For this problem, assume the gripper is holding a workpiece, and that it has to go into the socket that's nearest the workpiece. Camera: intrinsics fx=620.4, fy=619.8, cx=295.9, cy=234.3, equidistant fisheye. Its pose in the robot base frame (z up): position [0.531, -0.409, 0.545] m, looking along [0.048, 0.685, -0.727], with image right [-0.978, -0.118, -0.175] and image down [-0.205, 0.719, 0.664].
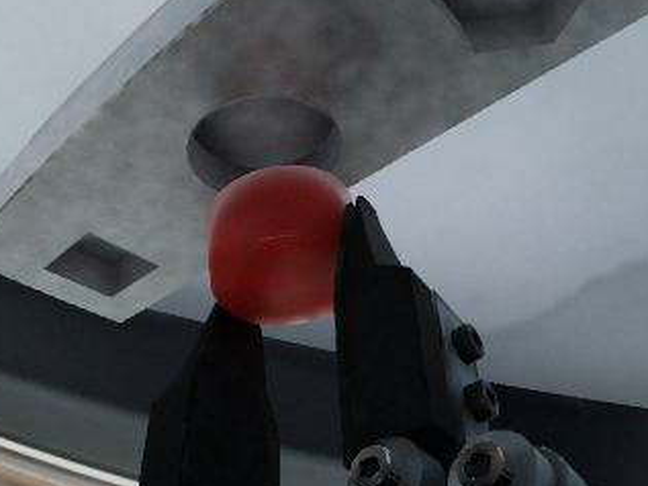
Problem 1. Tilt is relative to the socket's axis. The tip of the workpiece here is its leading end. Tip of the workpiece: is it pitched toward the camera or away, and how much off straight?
Away, 3°

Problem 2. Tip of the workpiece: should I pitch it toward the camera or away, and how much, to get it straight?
Toward, 3°

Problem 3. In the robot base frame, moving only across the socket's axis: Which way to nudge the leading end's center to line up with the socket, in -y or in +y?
-y

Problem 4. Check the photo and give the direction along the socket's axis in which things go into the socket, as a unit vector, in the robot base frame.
[0.27, -0.18, -0.94]

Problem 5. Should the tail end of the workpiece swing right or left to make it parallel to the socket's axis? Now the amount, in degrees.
5° left

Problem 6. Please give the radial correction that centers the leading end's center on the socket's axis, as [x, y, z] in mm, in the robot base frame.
[2.5, -5.6, 1.8]

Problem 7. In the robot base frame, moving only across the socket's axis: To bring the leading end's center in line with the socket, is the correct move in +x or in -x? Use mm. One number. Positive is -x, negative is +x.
-2.5

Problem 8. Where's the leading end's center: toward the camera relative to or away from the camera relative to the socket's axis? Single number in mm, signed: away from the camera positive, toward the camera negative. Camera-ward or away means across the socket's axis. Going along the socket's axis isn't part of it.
6.1

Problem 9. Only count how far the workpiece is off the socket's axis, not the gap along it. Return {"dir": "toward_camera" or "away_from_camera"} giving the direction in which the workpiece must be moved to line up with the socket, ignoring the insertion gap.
{"dir": "toward_camera"}
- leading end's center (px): (279, 218)
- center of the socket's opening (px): (264, 152)
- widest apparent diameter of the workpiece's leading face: 150 px
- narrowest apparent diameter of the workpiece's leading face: 96 px
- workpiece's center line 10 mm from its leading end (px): (286, 256)
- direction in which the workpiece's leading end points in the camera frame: [-0.16, -0.77, 0.62]
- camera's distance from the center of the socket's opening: 13.3 cm
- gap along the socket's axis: 13.4 mm
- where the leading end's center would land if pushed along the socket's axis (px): (275, 170)
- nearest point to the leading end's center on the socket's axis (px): (268, 201)
